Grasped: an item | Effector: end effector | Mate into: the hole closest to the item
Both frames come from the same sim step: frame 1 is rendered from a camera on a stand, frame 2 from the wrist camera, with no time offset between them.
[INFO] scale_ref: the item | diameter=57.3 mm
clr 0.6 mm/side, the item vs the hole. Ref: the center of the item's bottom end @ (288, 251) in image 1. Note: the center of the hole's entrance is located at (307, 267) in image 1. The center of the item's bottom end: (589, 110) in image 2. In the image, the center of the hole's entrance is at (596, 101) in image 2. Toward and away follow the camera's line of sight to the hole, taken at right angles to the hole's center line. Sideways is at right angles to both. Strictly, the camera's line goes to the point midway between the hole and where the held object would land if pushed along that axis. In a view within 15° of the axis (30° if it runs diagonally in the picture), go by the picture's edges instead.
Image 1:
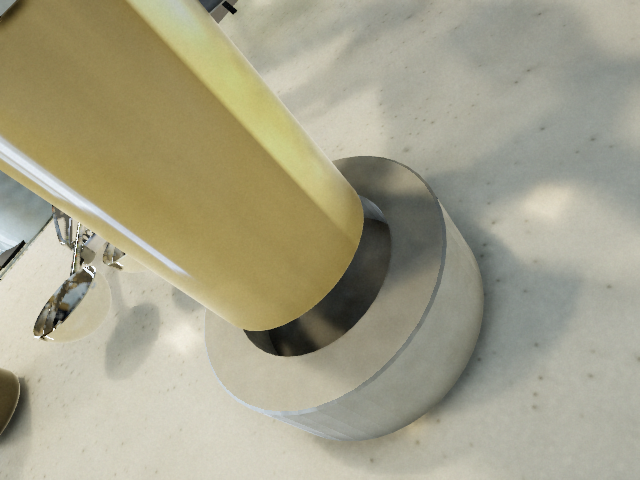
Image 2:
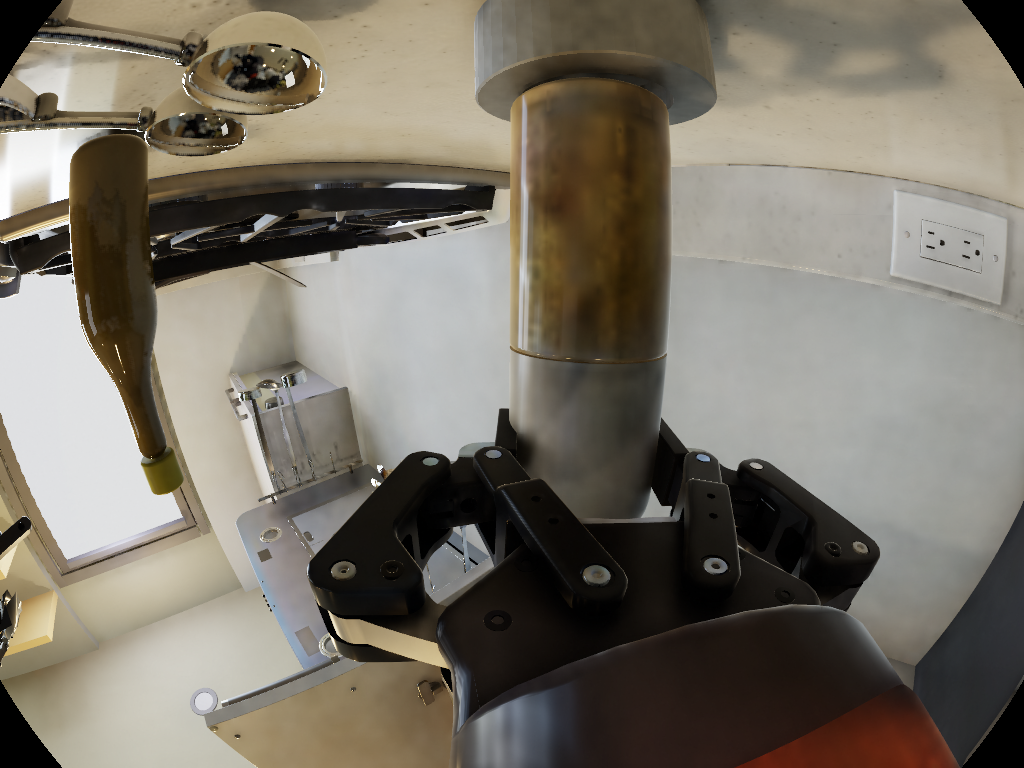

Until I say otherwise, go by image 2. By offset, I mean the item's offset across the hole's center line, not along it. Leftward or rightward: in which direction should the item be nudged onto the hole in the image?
Rightward
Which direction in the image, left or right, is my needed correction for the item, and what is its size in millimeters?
Right, 3 mm
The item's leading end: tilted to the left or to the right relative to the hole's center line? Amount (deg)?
right, 1 degree
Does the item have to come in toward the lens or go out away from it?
out
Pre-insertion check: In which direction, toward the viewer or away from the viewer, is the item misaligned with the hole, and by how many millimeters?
Toward the viewer, 5 mm
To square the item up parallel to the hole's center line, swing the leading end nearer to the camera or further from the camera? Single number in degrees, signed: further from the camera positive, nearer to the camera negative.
-5
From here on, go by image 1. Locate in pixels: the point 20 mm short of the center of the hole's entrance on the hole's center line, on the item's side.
(269, 235)
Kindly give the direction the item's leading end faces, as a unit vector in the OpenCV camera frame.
[0.57, 0.57, 0.60]
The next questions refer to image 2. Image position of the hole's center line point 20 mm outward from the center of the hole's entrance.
(598, 149)
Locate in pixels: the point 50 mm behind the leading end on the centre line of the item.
(591, 239)
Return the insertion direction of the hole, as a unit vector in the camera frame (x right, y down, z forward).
[-0.03, -0.94, -0.34]
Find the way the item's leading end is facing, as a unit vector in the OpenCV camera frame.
[0.00, -0.97, -0.25]
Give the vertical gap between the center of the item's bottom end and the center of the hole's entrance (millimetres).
6 mm
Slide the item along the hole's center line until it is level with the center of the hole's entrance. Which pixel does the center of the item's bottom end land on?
(588, 97)
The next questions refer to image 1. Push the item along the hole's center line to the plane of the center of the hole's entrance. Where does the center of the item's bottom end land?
(298, 259)
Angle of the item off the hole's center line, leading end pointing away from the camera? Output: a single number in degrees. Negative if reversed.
-5
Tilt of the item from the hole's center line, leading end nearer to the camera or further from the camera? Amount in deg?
nearer, 5 degrees
